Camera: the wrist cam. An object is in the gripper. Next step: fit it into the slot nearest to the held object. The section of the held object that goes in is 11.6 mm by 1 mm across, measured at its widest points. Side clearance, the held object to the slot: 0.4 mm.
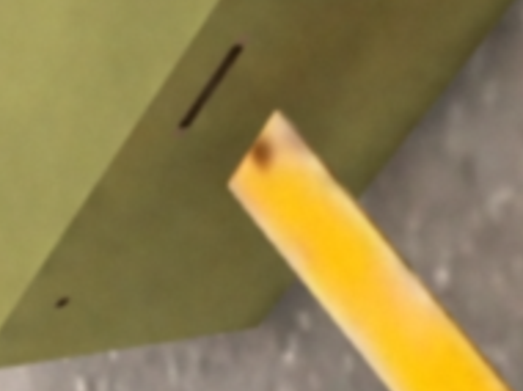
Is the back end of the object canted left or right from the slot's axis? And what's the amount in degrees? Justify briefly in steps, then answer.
Leading end at (253, 146)
20 mm back along its center line: (364, 282)
If it were straight, that would be at (359, 284)
The difference has a component of 5.4 px right
At about 9.69 px/mm, that's 5.4 / 9.69 = 0.6 mm
Its back end leans asin(0.6 / 20) = 2° that way, so its leading end points left
Answer: 2° right

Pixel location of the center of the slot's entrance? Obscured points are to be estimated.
(210, 87)

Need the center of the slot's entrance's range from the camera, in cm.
17.1 cm

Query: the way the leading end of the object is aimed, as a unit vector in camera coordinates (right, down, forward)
[-0.62, -0.73, 0.28]

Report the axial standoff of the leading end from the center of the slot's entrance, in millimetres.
8.2

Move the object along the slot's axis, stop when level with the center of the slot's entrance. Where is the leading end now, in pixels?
(211, 93)
